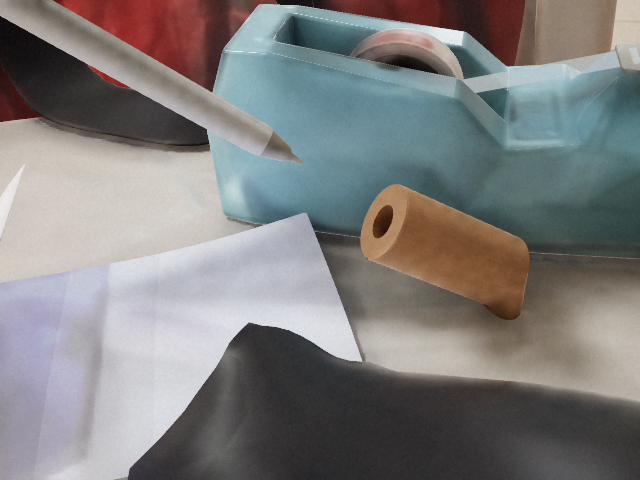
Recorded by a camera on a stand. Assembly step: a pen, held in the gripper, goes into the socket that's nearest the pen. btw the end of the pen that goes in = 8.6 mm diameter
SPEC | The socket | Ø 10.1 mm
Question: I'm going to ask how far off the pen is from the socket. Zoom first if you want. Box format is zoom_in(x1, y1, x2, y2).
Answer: zoom_in(180, 0, 510, 330)
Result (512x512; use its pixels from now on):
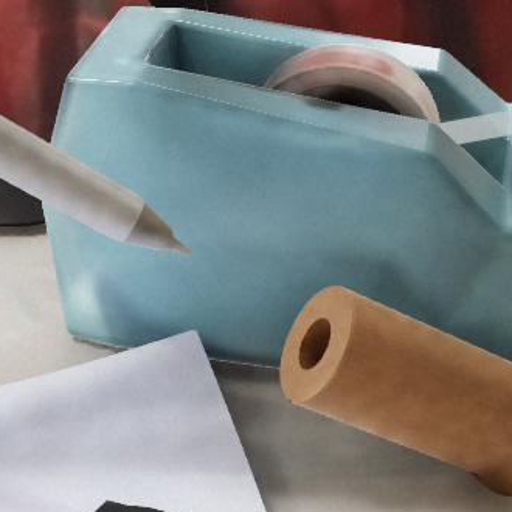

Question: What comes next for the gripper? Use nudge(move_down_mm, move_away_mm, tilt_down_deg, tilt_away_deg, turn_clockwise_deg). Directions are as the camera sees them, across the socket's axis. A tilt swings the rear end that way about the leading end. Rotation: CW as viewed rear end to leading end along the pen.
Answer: nudge(6.1, 5.0, 6, -8, 0)
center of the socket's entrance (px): (314, 343)
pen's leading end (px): (190, 253)
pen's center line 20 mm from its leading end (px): (84, 193)
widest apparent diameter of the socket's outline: 56 px
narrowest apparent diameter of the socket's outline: 26 px
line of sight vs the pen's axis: 78°

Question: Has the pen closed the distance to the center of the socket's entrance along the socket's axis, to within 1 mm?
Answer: no
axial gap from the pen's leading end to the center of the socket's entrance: 30.8 mm
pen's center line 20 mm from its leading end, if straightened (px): (81, 206)
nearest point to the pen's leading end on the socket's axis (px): (167, 282)
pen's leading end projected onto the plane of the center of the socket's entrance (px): (340, 318)
